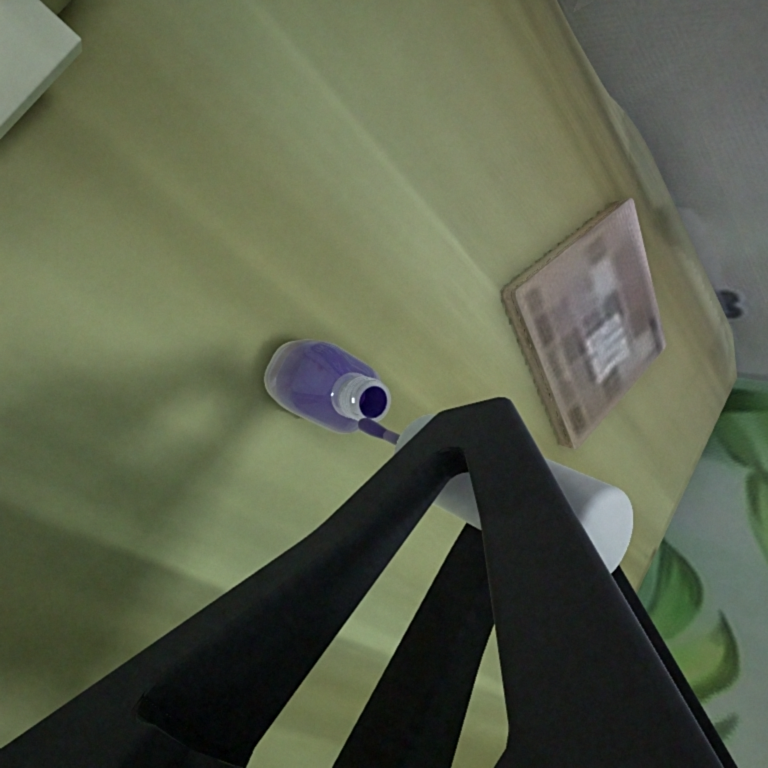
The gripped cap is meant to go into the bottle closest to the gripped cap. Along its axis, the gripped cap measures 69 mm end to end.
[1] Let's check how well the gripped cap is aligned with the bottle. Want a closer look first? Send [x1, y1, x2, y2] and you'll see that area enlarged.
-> [270, 340, 420, 490]
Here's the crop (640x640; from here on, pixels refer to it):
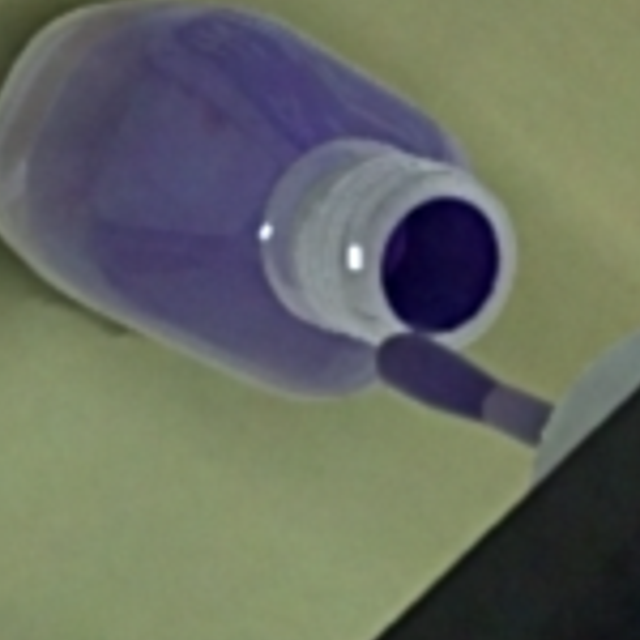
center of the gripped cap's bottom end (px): [394, 356]
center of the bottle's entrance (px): [442, 265]
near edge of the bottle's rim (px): [387, 243]
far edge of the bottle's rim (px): [495, 286]
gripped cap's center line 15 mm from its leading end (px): [528, 419]
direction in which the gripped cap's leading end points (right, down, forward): [-0.53, -0.16, 0.83]
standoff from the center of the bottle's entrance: 0.0060 m
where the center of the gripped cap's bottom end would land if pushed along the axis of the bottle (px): [347, 336]
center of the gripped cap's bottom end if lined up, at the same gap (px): [491, 282]
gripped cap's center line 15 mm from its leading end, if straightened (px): [529, 414]
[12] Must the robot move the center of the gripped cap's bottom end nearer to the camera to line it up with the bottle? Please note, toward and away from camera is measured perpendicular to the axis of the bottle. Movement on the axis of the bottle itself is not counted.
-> no
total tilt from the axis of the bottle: 1.0 deg
